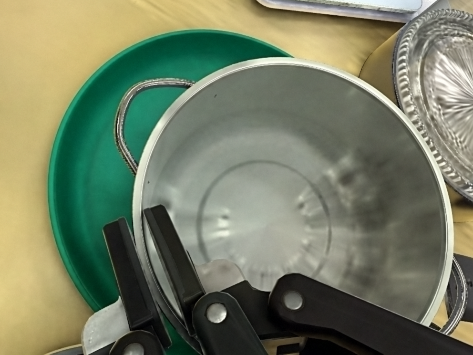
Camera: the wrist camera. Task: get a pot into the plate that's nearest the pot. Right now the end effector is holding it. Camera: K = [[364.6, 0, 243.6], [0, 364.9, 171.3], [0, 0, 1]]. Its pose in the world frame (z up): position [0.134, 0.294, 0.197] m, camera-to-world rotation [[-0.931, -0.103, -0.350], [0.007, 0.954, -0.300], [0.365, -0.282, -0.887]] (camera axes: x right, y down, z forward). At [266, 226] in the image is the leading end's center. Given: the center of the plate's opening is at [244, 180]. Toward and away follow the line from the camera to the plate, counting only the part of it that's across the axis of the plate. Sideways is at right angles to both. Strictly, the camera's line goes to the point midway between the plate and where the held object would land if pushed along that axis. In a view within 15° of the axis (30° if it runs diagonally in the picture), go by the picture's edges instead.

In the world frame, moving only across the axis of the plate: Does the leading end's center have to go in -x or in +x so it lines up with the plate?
+x
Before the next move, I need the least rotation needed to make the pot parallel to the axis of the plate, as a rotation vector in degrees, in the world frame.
[1, -9, 0]
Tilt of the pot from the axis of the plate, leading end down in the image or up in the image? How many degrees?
4° down
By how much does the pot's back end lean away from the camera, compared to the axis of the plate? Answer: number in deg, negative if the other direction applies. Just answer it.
-9
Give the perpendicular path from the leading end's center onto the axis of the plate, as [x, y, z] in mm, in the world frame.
[8.5, -24.9, 0.0]
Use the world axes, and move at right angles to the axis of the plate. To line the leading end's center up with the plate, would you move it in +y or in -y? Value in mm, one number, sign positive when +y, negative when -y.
-24.9
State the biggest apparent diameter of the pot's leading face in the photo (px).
203
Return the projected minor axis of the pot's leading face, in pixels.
191
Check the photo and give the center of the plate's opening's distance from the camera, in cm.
19.3 cm
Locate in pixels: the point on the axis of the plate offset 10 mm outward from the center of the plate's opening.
[251, 175]
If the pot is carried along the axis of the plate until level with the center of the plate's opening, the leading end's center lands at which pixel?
[259, 228]
